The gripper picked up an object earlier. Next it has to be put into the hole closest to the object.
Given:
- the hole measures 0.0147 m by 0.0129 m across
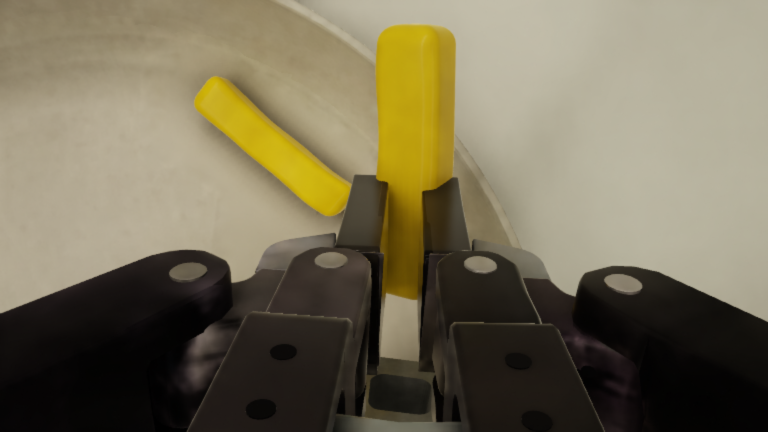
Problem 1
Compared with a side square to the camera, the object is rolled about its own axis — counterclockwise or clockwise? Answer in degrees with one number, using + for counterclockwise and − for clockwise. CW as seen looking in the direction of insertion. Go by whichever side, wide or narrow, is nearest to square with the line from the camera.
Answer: -24
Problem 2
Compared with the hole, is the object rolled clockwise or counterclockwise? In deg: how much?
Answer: 26° clockwise
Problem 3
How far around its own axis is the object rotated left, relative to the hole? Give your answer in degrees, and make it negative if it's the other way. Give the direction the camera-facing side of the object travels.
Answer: 26
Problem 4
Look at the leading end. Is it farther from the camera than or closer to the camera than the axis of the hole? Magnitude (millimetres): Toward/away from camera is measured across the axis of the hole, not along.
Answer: 3.5 mm closer
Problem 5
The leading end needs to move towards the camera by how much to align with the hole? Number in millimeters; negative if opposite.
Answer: -3.5
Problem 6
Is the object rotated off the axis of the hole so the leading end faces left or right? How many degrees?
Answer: 7° right
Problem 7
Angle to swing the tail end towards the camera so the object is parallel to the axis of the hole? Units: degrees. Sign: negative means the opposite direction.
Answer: 6
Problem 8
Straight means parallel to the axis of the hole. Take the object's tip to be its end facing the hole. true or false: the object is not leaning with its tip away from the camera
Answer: true
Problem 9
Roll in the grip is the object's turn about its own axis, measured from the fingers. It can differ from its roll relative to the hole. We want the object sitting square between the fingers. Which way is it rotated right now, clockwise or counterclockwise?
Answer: Right now it's rotated clockwise, by 25°.
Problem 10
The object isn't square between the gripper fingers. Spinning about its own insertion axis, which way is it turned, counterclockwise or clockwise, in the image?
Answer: clockwise
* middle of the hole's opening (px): (400,393)
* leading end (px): (407,292)
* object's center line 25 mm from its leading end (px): (412,176)
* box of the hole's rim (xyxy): [368, 374, 431, 414]
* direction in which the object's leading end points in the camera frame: [-0.02, 0.95, 0.31]
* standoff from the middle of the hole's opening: 28.8 mm
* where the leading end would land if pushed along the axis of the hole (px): (389,401)
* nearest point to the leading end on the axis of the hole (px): (419,286)
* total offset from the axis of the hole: 4.1 mm
